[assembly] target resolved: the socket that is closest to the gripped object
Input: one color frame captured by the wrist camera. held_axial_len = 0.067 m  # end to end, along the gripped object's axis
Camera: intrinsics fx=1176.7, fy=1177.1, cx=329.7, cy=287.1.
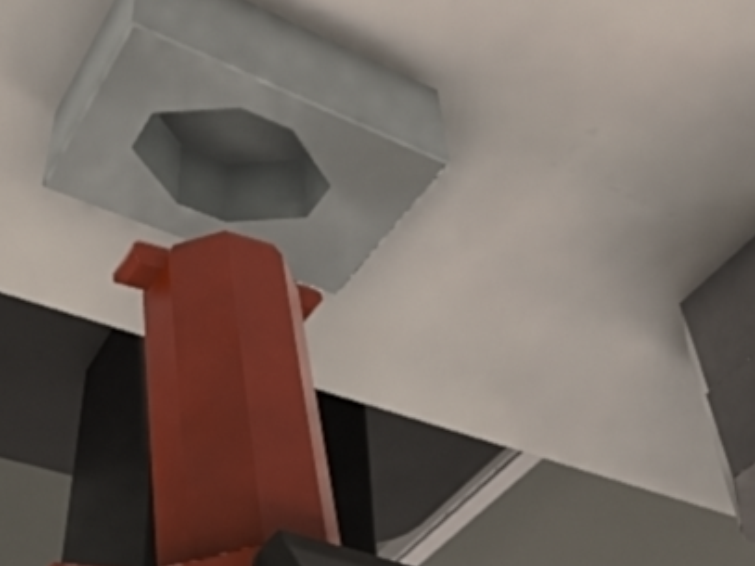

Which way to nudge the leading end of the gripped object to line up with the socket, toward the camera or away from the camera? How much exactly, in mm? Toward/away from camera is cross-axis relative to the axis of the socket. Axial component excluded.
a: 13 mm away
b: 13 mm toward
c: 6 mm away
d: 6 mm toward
c
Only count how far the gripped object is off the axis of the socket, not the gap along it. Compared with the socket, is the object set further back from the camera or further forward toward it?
Further forward
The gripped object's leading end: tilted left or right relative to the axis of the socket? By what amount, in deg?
6° left
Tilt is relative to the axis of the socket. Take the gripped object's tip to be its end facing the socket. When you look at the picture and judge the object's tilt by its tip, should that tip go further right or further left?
The tip should go further right.
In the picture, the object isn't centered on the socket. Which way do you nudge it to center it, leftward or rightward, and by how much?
Rightward, 2 mm
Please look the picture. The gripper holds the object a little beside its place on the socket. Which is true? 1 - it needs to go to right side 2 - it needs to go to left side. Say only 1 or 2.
1
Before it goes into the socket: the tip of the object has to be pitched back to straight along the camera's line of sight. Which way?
Away from the lens
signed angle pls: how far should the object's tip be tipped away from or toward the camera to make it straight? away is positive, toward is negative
+3°
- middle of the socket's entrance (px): x=233, y=167
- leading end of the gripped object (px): x=219, y=275
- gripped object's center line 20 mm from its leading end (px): x=232, y=392
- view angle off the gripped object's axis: 50°
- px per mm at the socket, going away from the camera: 4.7
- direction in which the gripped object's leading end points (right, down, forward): [-0.14, -0.76, 0.63]
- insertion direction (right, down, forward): [-0.04, -0.73, 0.68]
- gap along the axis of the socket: 30 mm
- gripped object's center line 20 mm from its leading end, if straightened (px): x=216, y=388
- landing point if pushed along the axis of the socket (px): x=223, y=136
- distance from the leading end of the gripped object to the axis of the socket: 7 mm
